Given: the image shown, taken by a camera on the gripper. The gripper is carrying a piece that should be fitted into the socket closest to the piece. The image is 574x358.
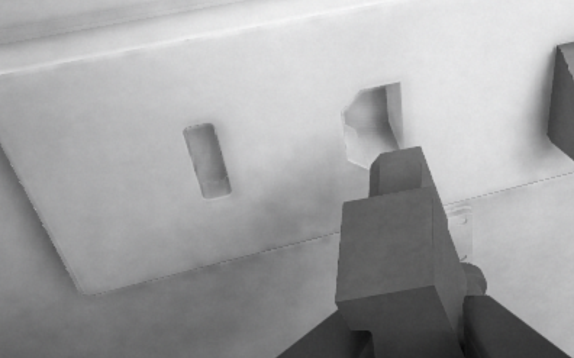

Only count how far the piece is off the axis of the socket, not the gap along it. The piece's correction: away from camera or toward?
Away from the camera.
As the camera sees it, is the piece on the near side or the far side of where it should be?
the near side
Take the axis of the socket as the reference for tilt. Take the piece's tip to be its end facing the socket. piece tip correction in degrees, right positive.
-16
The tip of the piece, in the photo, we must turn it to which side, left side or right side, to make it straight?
left
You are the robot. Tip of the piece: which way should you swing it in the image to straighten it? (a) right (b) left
b
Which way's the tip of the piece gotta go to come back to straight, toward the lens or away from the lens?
Toward
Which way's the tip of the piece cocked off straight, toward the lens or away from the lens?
Away
